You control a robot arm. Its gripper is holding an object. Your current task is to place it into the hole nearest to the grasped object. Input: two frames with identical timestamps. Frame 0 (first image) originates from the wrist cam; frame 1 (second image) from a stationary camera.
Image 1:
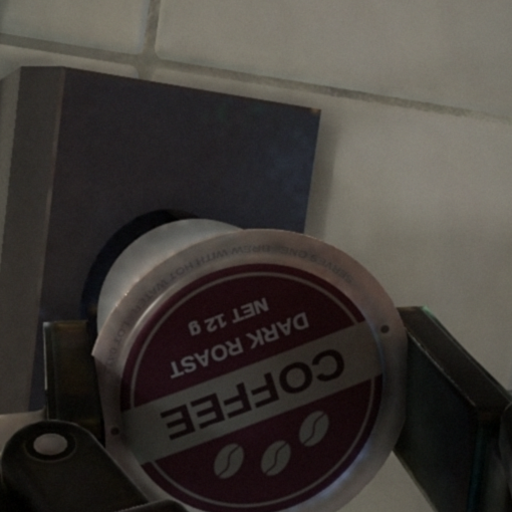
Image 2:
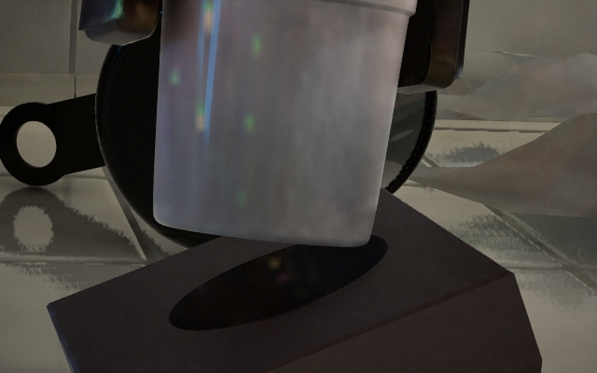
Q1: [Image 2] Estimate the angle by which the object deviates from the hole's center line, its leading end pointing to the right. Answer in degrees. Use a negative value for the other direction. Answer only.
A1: -26

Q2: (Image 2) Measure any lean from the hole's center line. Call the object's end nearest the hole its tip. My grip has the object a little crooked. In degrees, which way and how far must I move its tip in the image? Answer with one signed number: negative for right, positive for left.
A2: -26°

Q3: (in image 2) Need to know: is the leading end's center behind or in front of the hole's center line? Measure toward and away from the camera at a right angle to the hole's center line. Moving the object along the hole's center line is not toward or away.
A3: in front

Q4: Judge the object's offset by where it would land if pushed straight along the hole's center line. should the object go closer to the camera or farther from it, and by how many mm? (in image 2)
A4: farther from the camera, 0.9 mm

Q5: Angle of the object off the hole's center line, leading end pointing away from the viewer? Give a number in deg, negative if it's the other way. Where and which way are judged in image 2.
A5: -10

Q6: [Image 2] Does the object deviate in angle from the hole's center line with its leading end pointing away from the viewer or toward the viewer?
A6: toward
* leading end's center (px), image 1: [191, 311]
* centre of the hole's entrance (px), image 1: [161, 306]
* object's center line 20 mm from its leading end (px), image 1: [214, 342]
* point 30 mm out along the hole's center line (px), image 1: [264, 339]
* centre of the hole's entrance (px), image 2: [277, 280]
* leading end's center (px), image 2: [260, 234]
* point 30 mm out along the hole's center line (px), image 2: [220, 119]
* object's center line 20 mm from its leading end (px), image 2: [273, 118]
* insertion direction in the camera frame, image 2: [0.32, 0.92, 0.22]
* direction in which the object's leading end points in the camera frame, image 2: [-0.11, 0.99, 0.03]
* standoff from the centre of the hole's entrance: 0.89 cm
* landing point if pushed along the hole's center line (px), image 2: [277, 282]
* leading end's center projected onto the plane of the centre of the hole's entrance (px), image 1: [163, 302]
